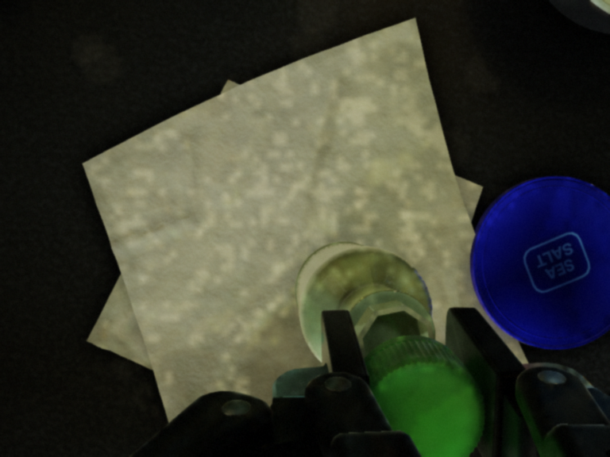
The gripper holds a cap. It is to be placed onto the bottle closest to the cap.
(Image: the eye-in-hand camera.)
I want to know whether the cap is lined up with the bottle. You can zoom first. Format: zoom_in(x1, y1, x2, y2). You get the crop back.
zoom_in(270, 207, 520, 457)
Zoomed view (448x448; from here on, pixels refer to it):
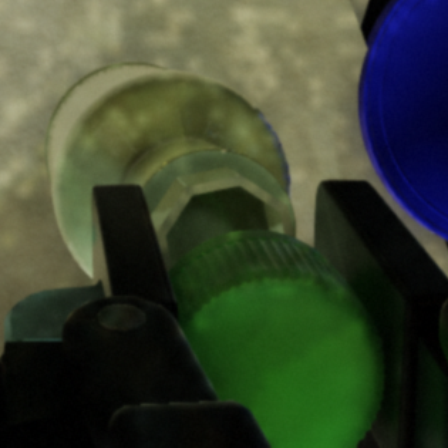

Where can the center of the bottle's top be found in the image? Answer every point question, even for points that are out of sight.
(227, 248)

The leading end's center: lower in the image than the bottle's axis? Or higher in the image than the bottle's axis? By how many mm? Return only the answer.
lower, 6.1 mm

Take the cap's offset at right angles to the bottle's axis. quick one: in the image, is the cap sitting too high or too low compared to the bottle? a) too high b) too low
b

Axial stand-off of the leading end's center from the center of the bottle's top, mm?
Unclear when looking along the axis: about 9 to 28 mm. A look from the side would help.

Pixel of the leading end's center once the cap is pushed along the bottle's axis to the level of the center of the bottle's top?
(217, 290)

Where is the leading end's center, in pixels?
(250, 329)

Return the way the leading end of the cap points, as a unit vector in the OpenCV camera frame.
[-0.04, -0.15, 0.99]

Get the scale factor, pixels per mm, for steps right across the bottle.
6.9

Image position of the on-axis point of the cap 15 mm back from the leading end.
(275, 380)

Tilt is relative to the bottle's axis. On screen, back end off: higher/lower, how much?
Lower, 9°

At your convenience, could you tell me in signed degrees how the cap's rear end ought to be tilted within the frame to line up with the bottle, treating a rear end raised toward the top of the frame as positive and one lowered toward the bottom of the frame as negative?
+9°

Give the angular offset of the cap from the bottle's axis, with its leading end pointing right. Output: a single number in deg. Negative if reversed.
0

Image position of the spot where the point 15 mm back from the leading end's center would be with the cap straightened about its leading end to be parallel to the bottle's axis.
(276, 360)

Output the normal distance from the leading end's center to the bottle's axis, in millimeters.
6.2 mm
